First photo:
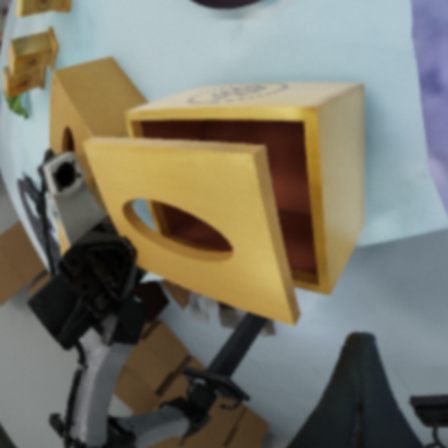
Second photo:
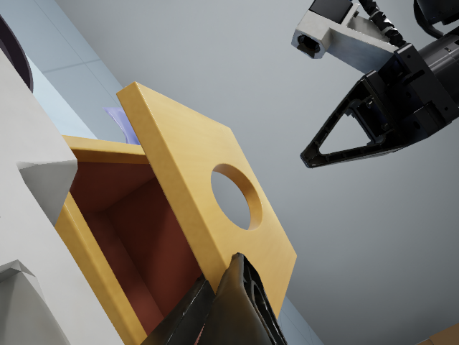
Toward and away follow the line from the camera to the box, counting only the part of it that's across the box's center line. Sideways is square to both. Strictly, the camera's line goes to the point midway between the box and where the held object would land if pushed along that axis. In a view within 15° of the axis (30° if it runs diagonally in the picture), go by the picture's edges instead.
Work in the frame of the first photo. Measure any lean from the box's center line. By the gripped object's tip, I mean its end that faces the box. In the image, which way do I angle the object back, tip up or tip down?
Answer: Tip down

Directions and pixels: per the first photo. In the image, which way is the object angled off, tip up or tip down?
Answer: Tip up
